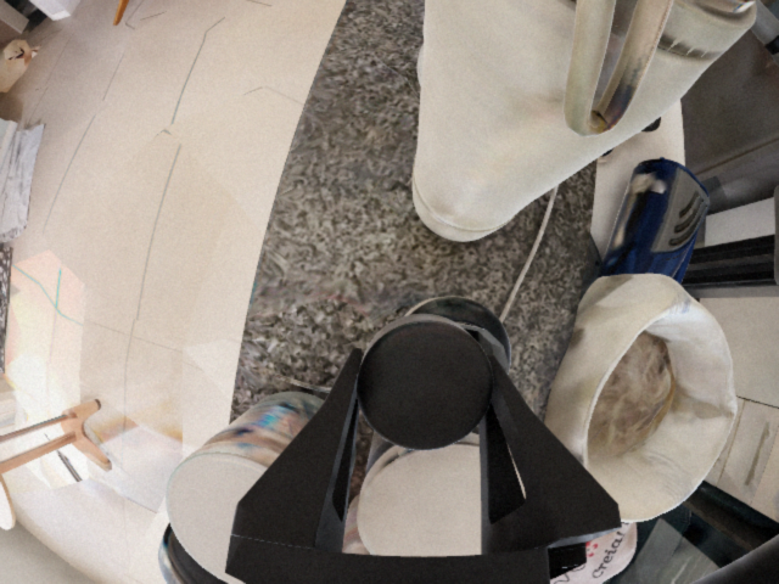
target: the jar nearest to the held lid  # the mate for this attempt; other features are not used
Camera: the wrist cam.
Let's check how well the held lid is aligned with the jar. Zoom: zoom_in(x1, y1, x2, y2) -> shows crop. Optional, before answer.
zoom_in(230, 150, 570, 490)
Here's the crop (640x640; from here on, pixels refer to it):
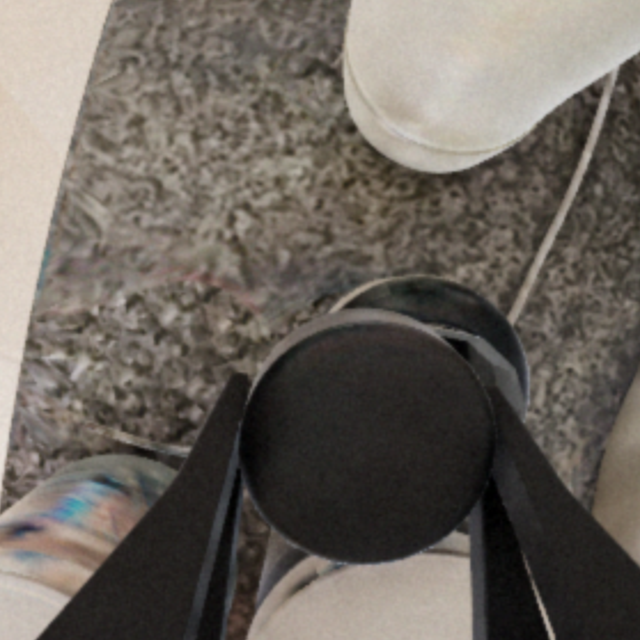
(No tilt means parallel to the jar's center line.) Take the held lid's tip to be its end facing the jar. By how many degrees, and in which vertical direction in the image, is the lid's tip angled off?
5.2° up
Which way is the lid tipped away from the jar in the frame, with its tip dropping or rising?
rising
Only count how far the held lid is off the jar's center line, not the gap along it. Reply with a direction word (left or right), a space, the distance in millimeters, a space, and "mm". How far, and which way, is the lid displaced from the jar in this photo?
left 20 mm
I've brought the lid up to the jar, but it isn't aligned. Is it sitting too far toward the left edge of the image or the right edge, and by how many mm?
The left edge, 20 mm
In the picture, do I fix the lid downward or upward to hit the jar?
Fix it downward in the picture.
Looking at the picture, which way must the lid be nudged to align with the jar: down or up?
Down
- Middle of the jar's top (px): [441, 417]
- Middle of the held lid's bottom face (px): [361, 420]
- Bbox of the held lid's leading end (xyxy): [247, 307, 472, 524]
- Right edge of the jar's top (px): [526, 414]
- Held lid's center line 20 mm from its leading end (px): [371, 453]
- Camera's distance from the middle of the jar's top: 16.3 cm
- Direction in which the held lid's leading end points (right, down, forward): [0.00, -0.07, 1.00]
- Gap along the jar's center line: 18 mm
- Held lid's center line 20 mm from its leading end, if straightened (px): [369, 443]
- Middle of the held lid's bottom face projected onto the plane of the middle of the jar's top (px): [356, 405]
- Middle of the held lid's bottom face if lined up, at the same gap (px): [457, 434]
